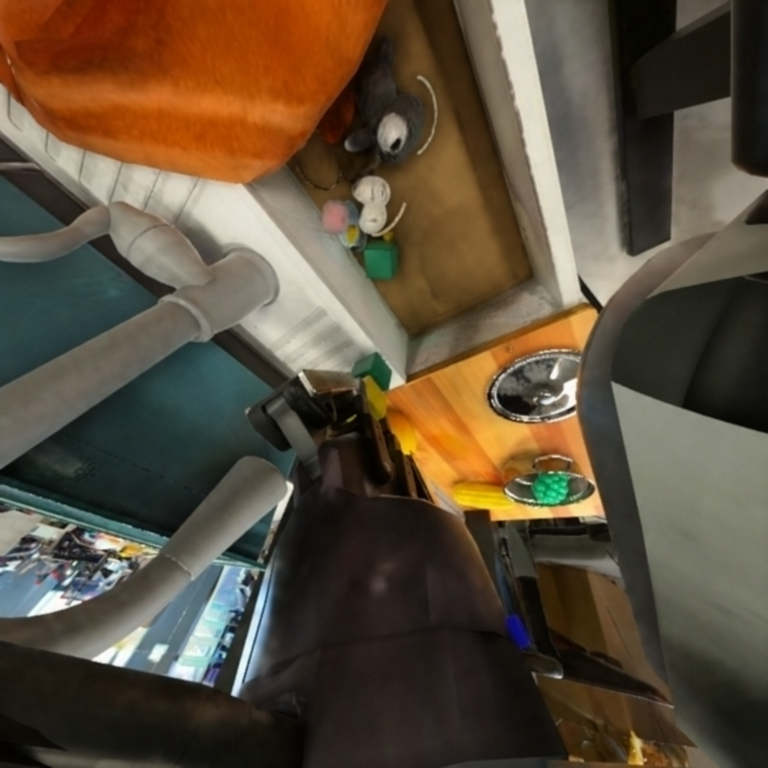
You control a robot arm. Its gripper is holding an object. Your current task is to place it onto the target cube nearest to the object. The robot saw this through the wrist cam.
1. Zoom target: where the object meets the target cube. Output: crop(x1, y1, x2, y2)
crop(320, 340, 420, 440)
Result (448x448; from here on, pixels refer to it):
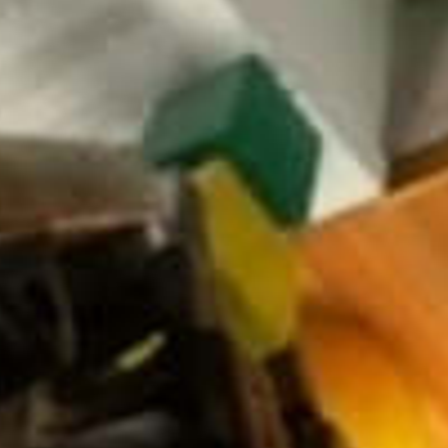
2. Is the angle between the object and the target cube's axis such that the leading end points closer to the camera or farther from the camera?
Farther
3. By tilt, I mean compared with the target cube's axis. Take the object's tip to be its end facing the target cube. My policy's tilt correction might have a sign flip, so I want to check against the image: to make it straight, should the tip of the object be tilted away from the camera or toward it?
The tip should be tilted toward the camera.
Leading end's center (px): (204, 240)
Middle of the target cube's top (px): (216, 204)
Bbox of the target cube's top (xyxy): [120, 131, 311, 268]
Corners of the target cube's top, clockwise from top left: (120, 180), (230, 131), (311, 228), (203, 268)
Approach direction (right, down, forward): [0.16, -0.68, 0.72]
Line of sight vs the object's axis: 35.0 degrees
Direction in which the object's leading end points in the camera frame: [0.08, -0.52, 0.85]
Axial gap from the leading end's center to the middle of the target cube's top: 10.8 mm
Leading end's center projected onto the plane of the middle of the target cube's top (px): (215, 204)
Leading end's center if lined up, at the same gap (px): (205, 240)
